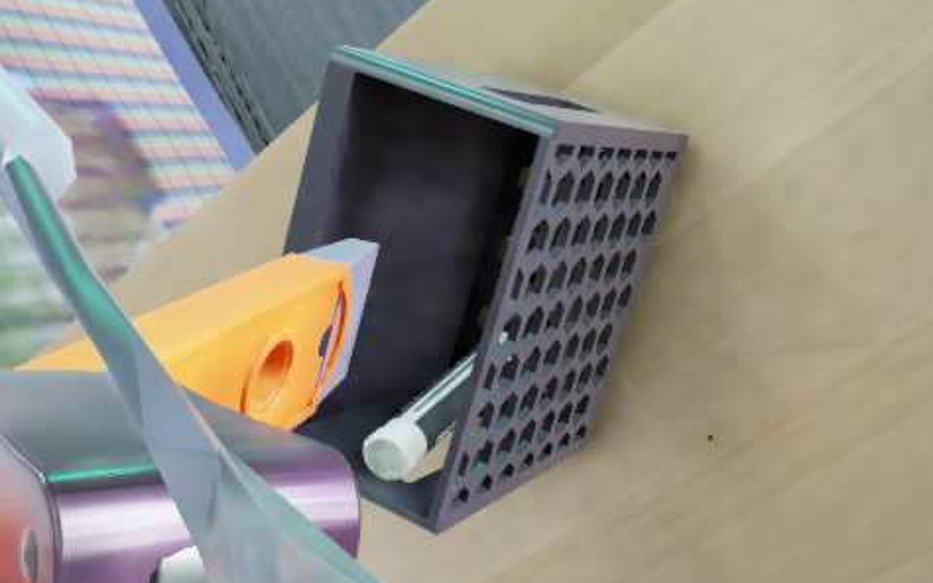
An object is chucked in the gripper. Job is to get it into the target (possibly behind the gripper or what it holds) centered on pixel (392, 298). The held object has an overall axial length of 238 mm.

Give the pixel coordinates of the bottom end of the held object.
(348,308)

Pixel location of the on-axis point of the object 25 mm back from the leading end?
(312,329)

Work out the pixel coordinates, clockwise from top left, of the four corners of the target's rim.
(355,70), (541,135), (427,519), (264,438)

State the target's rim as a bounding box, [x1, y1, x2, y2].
[264, 70, 541, 519]

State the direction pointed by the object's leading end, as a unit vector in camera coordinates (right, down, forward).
[0.24, -0.27, 0.93]

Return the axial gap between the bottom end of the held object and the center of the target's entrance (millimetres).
29.3

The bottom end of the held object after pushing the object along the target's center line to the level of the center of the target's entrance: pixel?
(400,298)

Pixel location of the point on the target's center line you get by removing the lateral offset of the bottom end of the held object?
(340,308)

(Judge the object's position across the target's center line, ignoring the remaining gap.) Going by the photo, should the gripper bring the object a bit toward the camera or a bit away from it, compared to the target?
A bit away from the camera, 2.8 mm.

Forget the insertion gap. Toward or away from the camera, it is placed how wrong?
Too much toward the camera

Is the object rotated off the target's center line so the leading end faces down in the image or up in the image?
Up

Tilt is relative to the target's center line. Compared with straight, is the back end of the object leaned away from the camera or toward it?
Toward the camera

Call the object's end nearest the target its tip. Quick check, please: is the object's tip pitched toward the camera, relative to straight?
No
